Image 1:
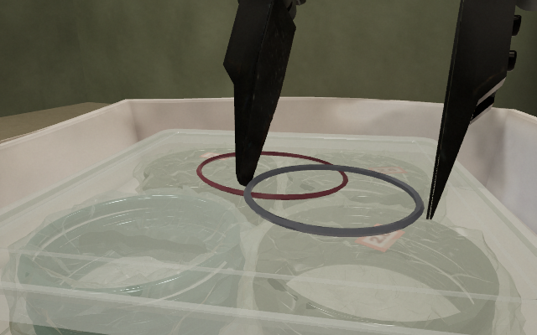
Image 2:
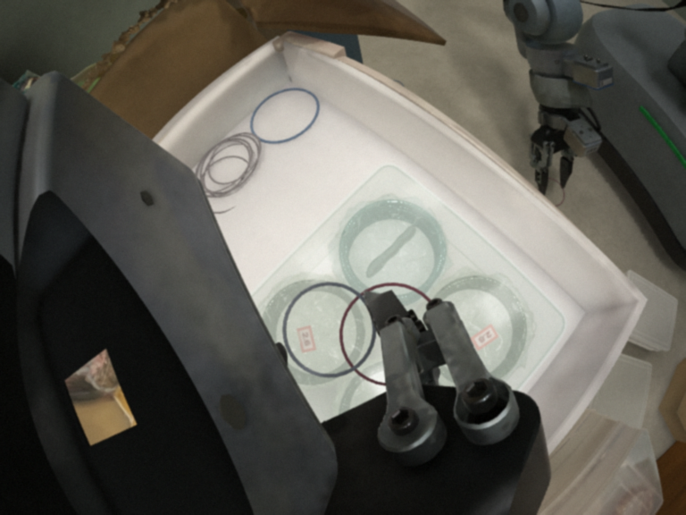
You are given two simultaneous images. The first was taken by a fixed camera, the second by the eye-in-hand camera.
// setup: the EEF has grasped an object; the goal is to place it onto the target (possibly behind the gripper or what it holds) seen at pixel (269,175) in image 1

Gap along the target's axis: 3.4 mm

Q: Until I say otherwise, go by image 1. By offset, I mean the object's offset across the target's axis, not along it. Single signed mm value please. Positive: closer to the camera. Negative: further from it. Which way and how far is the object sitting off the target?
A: 26.2

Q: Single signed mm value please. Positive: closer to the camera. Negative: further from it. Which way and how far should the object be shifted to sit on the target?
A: -26.2

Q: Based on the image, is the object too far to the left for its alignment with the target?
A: No

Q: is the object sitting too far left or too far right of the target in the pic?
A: too far right
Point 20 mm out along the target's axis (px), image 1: [269, 120]
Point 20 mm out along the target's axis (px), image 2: [390, 332]
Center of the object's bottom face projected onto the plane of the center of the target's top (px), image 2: [329, 329]
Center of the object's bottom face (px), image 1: [330, 196]

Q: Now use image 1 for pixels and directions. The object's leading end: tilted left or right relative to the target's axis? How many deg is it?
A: Left, 0.8°
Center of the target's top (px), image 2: [392, 333]
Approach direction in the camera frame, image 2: [0.19, 0.25, 0.95]
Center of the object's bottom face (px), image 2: [328, 329]
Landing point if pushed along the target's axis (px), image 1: [330, 207]
